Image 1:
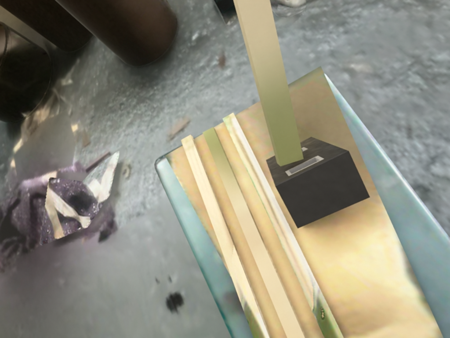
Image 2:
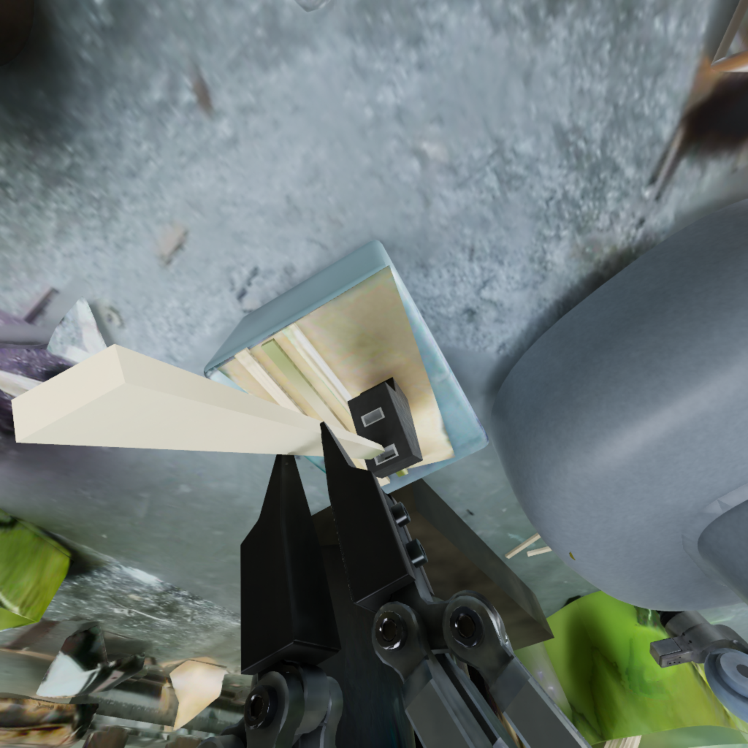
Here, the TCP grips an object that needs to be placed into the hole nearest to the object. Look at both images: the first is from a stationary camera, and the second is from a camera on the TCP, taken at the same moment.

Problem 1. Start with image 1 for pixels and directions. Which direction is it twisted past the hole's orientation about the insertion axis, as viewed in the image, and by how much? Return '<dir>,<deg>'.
counterclockwise,7

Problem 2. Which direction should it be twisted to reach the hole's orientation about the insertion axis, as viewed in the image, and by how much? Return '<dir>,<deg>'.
clockwise,7

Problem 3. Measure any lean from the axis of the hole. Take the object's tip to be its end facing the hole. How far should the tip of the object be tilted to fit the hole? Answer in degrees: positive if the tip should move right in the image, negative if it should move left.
+12°

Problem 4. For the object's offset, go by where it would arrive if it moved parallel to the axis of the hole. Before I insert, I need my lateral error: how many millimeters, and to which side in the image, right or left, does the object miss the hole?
5.9 mm, left

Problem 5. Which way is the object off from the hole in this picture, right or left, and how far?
Left, 5.9 mm

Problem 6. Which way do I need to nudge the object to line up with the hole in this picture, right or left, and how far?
Right, 5.9 mm

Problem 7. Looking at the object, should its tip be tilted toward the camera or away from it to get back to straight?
toward

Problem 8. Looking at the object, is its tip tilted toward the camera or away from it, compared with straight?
away

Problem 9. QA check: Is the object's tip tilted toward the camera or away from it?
The tip is tilted 12° away from the camera.

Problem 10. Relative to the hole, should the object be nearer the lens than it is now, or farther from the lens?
Nearer
